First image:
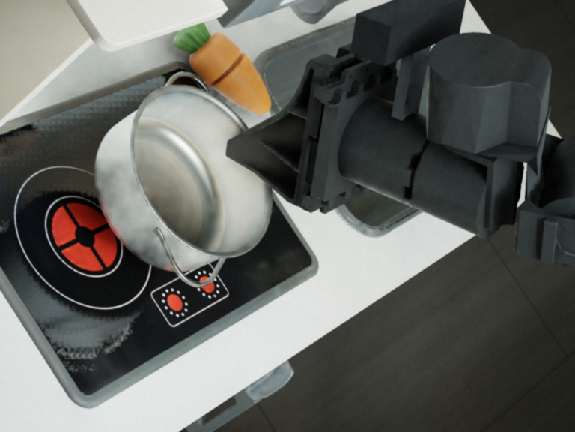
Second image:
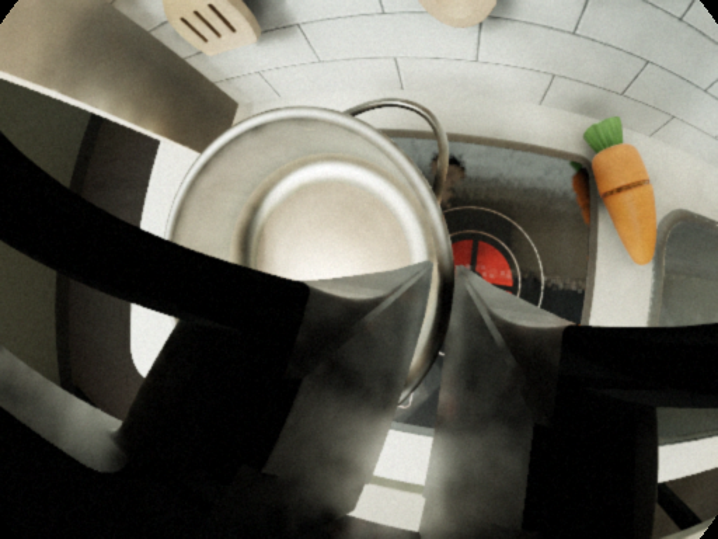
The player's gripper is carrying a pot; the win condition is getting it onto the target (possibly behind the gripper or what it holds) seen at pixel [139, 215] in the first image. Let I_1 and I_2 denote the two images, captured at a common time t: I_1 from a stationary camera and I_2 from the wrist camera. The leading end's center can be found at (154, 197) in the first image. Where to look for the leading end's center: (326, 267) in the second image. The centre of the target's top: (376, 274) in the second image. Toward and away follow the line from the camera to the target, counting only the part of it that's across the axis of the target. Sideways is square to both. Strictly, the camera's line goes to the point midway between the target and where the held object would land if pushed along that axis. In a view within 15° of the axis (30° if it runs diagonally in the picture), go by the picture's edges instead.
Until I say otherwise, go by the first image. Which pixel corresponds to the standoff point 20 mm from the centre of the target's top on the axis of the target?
(156, 202)

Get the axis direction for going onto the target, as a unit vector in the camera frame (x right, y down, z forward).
[-0.62, 0.47, 0.64]

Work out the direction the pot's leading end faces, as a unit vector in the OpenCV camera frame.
[-0.68, 0.34, 0.65]

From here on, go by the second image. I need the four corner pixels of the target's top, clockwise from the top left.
(234, 141), (588, 164), (549, 440), (201, 361)

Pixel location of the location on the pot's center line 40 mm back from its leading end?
(284, 275)

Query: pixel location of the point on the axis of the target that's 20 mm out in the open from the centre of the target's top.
(369, 273)

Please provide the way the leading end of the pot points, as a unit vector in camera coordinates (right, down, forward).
[0.29, -0.09, 0.95]

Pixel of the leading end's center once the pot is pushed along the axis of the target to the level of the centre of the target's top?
(348, 270)

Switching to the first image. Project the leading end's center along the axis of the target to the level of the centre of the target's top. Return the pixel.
(123, 223)

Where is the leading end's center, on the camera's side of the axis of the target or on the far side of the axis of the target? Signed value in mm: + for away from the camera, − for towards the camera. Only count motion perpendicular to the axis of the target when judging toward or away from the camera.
-17.9

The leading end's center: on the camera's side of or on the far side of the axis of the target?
camera's side

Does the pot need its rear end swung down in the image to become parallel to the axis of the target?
no

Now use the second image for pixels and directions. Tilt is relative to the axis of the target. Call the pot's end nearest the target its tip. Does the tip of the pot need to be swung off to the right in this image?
No.
